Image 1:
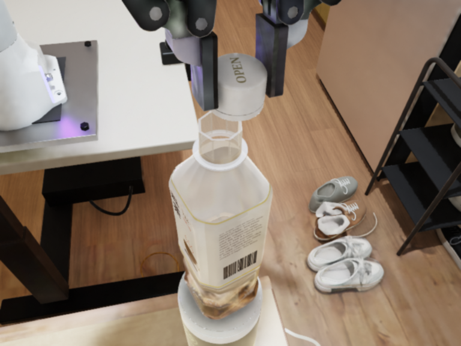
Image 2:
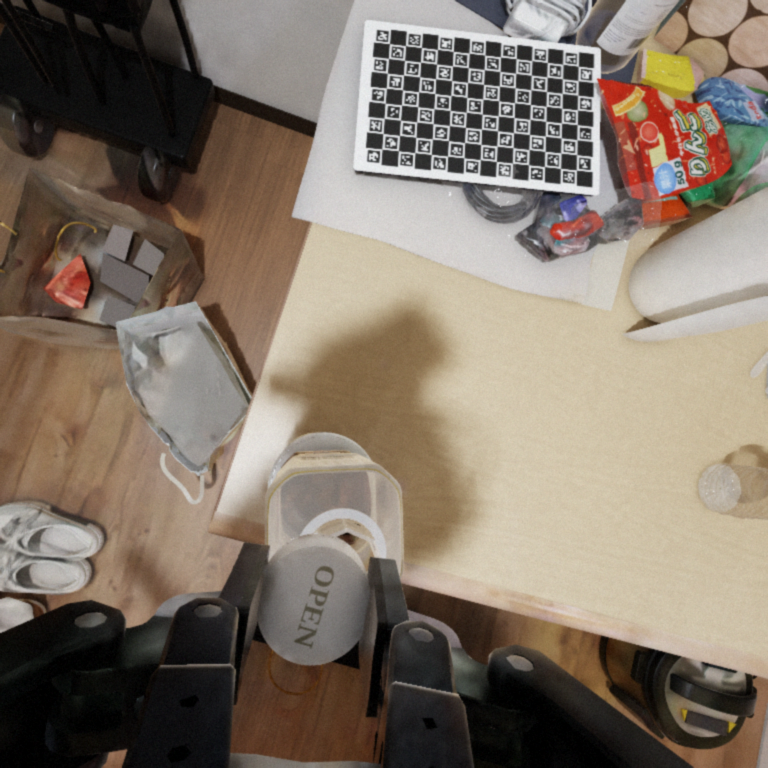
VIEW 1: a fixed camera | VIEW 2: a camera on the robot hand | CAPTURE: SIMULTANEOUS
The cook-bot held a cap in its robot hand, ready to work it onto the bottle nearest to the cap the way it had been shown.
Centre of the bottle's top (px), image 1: x=220, y=124
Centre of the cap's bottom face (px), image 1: x=235, y=101
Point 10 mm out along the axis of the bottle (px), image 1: x=220, y=110
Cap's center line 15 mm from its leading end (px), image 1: x=237, y=79
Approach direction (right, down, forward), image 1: [-0.02, 0.64, 0.77]
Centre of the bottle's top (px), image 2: x=345, y=568
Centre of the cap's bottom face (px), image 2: x=314, y=586
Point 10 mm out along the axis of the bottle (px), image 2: x=347, y=577
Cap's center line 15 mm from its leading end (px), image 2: x=314, y=600
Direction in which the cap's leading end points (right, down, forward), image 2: [-0.13, 0.15, 0.98]
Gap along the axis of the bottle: 11 mm
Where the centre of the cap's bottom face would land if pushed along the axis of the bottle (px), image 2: x=314, y=575
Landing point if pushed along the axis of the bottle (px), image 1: x=234, y=117
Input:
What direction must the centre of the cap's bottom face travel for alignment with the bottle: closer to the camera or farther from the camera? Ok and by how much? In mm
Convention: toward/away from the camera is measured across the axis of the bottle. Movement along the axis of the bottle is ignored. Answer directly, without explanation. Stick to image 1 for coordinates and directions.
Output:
6 mm closer
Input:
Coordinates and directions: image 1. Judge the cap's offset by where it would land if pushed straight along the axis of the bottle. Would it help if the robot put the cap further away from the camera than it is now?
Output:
No
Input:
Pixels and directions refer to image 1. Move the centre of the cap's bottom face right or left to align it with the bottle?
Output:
Left
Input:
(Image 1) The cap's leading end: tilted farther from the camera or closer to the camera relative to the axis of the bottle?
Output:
Farther
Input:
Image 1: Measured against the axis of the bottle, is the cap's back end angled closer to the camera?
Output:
Yes
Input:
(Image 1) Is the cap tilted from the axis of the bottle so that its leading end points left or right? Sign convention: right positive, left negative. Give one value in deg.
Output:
-3
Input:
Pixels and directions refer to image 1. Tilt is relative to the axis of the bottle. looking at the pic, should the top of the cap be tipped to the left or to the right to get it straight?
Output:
left
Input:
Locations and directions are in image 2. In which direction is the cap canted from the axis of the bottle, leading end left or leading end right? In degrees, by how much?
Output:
1° right
